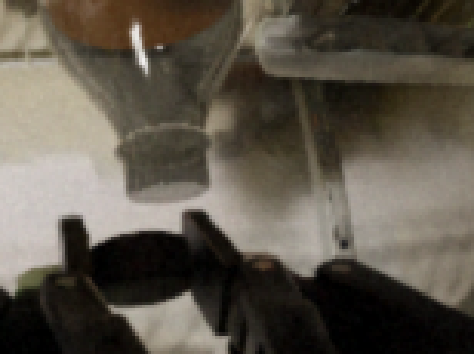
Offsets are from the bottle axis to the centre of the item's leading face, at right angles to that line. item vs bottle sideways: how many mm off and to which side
10.1 mm, left
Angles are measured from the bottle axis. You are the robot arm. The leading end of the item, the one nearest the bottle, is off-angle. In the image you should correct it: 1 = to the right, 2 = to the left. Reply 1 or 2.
1
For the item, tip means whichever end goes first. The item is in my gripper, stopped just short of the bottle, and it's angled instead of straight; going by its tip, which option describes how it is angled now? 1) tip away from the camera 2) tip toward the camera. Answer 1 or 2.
1
